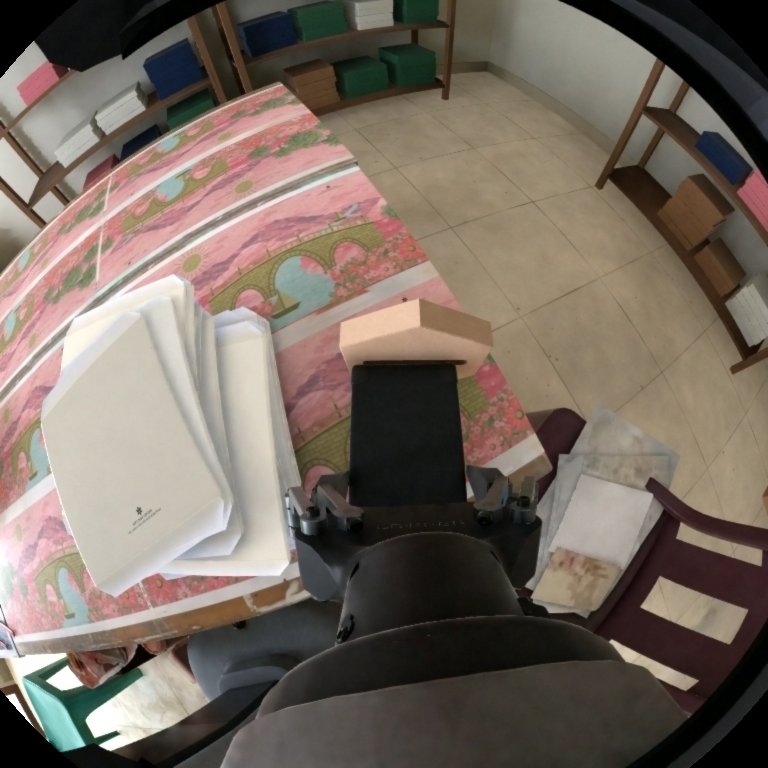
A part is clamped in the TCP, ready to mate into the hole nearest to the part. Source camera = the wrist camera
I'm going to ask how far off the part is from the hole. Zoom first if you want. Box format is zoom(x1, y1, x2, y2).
zoom(280, 280, 540, 540)
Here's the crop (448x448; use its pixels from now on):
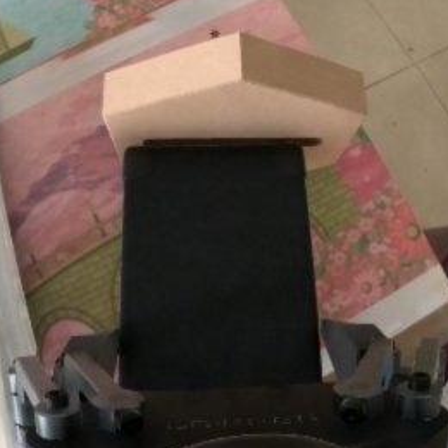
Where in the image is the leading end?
(213, 145)
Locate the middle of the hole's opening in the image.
(233, 142)
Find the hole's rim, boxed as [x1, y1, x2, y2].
[140, 137, 325, 147]
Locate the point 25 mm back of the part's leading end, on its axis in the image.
(215, 196)
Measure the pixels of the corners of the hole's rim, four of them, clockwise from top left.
(140, 138), (325, 137), (320, 146), (143, 147)
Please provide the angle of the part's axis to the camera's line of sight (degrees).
60°
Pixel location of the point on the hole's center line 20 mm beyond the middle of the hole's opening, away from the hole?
(234, 185)
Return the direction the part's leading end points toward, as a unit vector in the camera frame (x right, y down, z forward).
[-0.01, -0.89, 0.45]
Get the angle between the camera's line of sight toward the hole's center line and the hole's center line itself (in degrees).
69°
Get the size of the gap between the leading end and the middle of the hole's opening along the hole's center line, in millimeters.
2 mm
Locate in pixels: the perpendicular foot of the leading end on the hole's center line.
(233, 145)
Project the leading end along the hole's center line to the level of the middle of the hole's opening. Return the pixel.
(213, 142)
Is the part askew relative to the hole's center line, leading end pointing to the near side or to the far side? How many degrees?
Far side, 9°
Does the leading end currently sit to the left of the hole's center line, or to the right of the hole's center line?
Left
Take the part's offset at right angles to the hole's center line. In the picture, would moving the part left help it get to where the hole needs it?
No
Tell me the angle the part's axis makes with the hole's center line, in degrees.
9°
